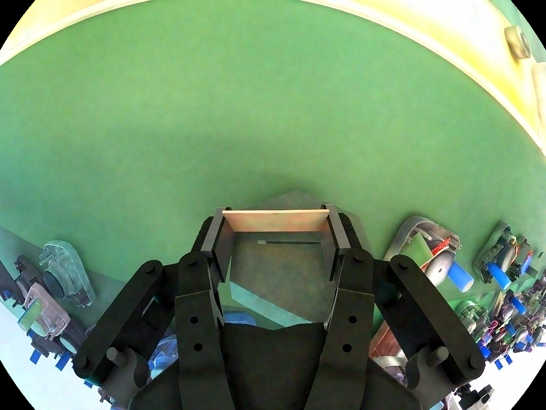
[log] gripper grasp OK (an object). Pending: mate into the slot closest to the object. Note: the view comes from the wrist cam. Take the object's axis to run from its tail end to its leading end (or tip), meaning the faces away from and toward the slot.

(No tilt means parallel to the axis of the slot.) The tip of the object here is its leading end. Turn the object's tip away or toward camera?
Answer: toward
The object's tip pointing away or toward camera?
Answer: away
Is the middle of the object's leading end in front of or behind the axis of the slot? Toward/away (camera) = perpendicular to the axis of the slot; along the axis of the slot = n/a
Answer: In front
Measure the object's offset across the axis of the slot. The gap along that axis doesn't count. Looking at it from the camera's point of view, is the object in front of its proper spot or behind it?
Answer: front
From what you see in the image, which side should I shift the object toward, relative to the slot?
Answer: The right
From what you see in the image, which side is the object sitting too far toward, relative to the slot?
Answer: The left
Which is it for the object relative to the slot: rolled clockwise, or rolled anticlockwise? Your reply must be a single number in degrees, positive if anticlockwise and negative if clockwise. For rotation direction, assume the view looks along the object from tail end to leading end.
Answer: -4
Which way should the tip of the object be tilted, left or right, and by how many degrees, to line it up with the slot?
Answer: Left, 5 degrees
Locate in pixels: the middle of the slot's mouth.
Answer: (307, 243)
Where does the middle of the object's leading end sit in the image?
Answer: (276, 230)
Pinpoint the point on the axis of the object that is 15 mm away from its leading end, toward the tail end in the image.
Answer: (274, 220)
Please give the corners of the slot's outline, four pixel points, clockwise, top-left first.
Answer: (265, 240), (344, 241), (345, 244), (265, 243)
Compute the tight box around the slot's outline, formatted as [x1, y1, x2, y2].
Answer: [265, 240, 345, 244]
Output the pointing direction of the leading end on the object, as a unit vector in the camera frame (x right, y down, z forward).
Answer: [0.08, 0.46, 0.89]
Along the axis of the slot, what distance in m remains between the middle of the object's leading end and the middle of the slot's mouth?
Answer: 0.0117 m
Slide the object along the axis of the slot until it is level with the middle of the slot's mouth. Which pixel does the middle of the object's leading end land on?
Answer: (274, 243)
